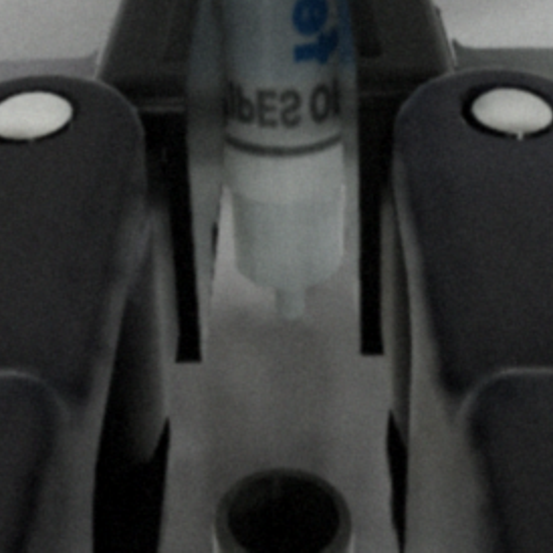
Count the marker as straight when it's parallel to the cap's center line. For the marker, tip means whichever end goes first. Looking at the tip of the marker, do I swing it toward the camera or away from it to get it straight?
Toward
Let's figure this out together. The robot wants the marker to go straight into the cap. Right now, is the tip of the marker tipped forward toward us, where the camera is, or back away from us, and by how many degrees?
Back away from us, 7 degrees.
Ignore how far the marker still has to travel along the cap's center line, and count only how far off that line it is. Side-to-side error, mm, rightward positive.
1 mm
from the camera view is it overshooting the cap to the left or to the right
to the right
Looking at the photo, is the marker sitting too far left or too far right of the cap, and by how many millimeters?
Too far right, 1 mm
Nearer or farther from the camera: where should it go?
nearer
